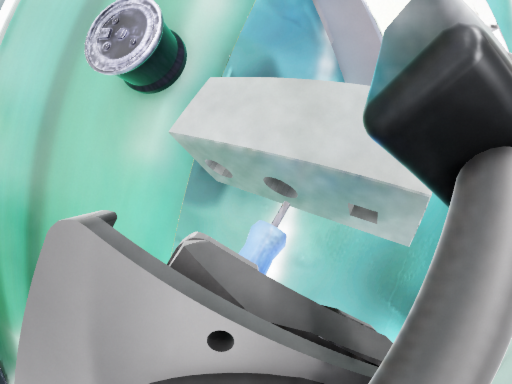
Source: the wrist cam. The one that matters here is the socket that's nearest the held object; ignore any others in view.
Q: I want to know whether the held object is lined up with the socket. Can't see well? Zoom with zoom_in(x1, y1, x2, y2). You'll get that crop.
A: zoom_in(230, 160, 350, 280)
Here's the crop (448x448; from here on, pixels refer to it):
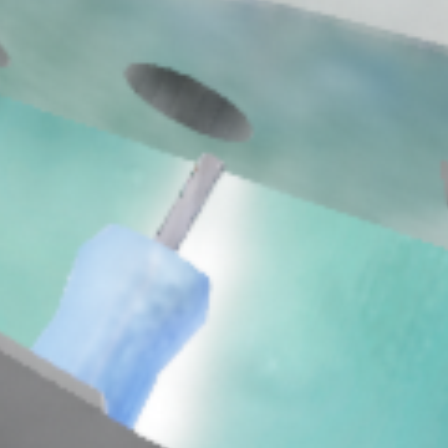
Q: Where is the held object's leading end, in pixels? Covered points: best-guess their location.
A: [214, 160]
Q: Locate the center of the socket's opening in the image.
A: [187, 103]
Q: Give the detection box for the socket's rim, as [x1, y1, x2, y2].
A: [124, 63, 253, 141]
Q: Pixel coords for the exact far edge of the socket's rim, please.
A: [179, 123]
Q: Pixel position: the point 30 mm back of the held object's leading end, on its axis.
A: [110, 341]
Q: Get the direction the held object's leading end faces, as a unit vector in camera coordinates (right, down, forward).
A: [0.50, -0.83, 0.25]
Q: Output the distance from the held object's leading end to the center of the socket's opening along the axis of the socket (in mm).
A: 6.4 mm
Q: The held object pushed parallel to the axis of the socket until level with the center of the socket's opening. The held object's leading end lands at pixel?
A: [233, 123]
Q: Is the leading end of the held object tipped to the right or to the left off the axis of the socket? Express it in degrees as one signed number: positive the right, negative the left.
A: 2
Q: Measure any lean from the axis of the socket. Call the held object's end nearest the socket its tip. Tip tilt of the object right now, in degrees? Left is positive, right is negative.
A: -2°
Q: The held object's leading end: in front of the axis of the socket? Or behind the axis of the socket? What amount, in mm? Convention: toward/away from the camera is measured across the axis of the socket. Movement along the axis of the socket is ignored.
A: In front, 1.6 mm
